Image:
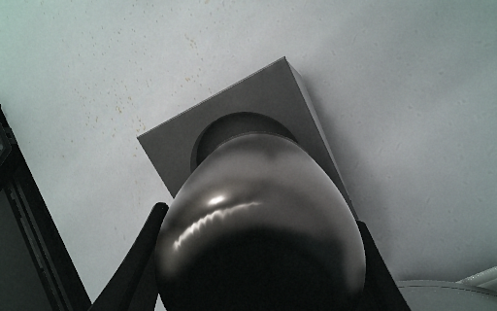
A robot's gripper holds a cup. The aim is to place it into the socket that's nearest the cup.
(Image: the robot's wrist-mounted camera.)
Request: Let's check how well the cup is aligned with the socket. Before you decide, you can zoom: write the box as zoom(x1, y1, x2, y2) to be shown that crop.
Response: zoom(110, 41, 380, 311)
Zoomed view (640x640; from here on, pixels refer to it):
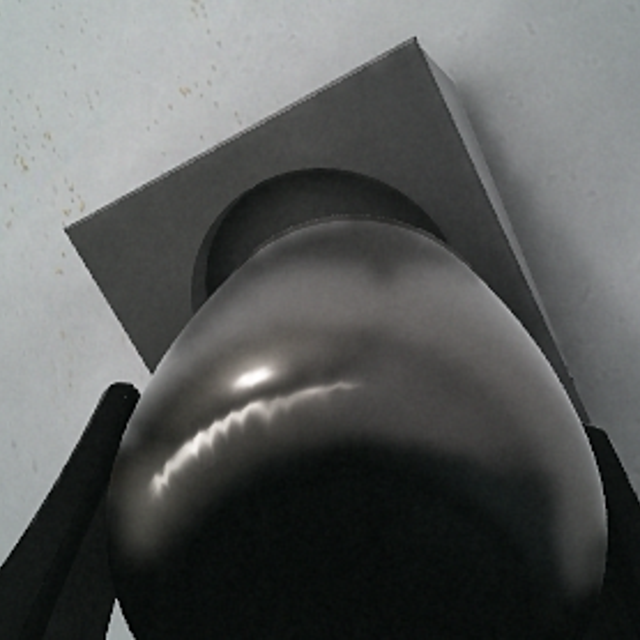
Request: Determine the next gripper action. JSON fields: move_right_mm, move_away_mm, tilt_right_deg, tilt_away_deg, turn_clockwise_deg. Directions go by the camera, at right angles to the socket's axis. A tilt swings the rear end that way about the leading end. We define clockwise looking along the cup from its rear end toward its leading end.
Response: {"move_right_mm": -11.2, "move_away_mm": -2.4, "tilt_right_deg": -6, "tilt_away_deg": 0, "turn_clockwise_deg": 0}
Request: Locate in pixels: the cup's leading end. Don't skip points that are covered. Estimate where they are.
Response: (353, 358)
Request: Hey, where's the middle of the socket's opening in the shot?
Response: (323, 307)
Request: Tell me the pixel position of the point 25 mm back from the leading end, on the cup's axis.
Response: (353, 413)
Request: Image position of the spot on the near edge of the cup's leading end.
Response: (402, 220)
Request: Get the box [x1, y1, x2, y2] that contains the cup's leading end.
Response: [207, 214, 502, 483]
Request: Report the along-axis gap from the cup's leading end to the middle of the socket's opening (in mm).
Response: 19
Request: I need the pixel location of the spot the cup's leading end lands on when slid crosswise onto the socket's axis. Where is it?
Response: (311, 334)
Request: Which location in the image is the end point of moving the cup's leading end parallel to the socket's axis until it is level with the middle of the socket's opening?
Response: (360, 328)
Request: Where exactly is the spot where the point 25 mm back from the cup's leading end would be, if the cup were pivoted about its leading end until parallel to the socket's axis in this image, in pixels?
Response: (340, 409)
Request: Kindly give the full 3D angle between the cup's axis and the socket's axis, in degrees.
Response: 6
